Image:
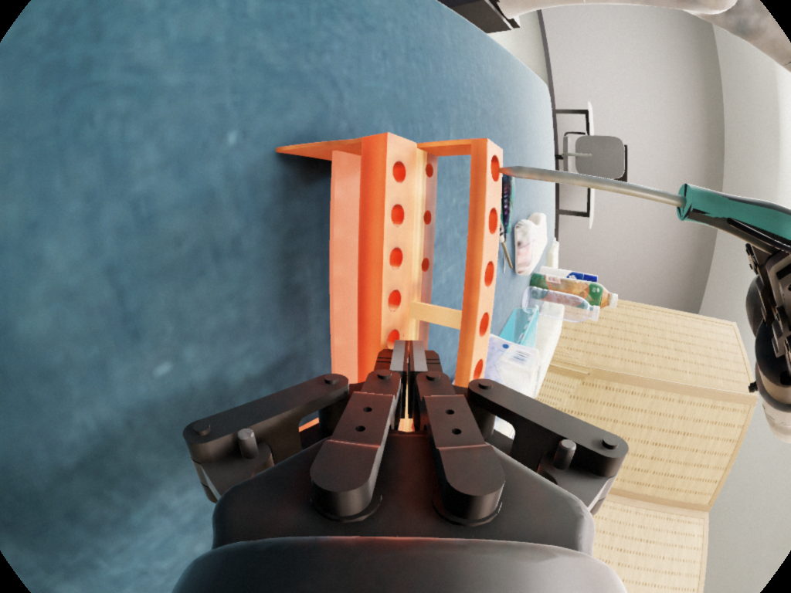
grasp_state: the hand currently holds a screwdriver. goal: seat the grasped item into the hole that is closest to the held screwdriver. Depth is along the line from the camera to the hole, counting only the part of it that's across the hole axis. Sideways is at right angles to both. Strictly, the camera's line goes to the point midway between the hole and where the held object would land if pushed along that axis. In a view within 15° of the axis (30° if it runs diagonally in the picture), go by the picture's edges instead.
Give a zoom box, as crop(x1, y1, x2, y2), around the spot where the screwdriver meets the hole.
crop(460, 110, 560, 210)
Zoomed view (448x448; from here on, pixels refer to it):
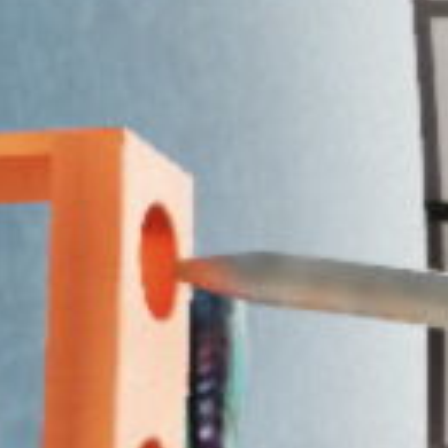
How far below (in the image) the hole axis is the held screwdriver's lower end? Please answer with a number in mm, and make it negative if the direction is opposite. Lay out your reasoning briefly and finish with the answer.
Leading end at x=172, y=269, hole at x=160, y=262
Gap along the axis ≈ 0.8 mm
Pushed straight in, it lands at x=165, y=269
Its miss has a component of 7.6 px toward the bottom of the picture
Scale that way ≈ 9.36 px/mm
Offset = 7.6 / 9.36 = 0.8 mm
Answer: 0.8
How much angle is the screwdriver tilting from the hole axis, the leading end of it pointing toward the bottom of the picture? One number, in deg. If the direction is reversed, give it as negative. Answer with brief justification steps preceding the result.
Leading end at x=172, y=269
20 mm back along its center line: x=360, y=289
If it were straight, that would be at x=357, y=274
The difference has a component of 15.4 px toward the bottom of the picture
At about 9.67 px/mm, that's 15.4 / 9.67 = 1.6 mm
Its tail end leans asin(1.6 / 20) = 5° that way, so its leading end points toward the top of the picture
Answer: -5
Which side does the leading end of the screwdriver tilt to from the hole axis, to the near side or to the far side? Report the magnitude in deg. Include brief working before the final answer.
If it were straight, the screwdriver would be seen about 72° from end-on
It's seen about 84° from end-on
Its tail end leans 84 - 72 = 12° to the far side, so its leading end points to the near side
Answer: Near side, 12°
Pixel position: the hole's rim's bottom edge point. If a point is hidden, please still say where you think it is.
x=162, y=320
